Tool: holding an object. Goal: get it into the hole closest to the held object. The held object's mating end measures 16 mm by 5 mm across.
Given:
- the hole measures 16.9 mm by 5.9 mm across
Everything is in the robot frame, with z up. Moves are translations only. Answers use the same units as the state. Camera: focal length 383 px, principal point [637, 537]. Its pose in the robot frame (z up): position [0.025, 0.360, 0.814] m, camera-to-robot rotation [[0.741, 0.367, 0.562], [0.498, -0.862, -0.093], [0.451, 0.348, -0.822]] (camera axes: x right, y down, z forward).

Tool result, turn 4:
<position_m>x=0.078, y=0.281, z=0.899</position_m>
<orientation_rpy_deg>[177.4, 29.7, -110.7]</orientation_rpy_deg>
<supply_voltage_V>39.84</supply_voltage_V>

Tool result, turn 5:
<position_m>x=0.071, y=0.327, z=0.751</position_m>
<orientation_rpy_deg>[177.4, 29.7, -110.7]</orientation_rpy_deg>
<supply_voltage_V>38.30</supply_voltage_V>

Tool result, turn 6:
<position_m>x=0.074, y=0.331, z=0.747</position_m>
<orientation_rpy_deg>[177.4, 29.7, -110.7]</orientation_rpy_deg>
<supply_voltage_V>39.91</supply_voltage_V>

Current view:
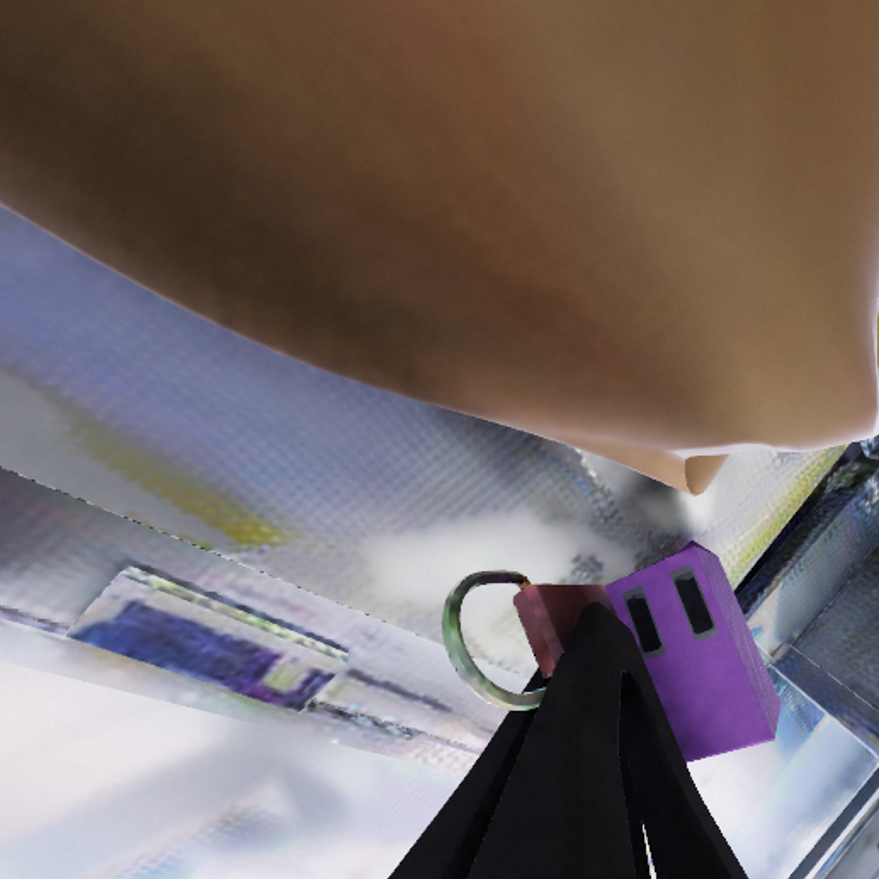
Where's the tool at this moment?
x=0.074, y=0.331, z=0.747
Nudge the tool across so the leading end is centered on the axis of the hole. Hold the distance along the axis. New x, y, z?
x=0.075, y=0.329, z=0.748
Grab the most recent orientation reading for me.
[177.4, 29.7, -110.7]
